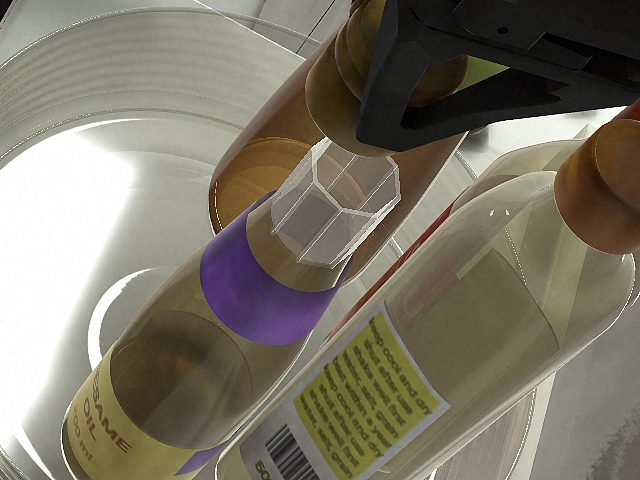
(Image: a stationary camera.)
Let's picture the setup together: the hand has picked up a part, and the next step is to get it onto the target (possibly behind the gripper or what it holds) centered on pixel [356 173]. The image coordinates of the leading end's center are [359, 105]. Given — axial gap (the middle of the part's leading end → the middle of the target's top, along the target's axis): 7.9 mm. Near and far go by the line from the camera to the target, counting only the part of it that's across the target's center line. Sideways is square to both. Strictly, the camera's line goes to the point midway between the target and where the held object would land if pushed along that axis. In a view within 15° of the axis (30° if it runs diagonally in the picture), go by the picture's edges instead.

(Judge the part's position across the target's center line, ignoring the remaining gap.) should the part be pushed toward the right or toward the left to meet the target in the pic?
toward the right
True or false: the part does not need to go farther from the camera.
True
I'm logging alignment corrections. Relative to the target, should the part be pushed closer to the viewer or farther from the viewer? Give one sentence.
It should be pushed closer to the viewer.
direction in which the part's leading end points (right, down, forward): [-0.41, 0.46, 0.79]
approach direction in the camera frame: [-0.41, 0.47, 0.78]
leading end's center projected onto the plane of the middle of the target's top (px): [347, 120]
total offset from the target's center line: 17.1 mm
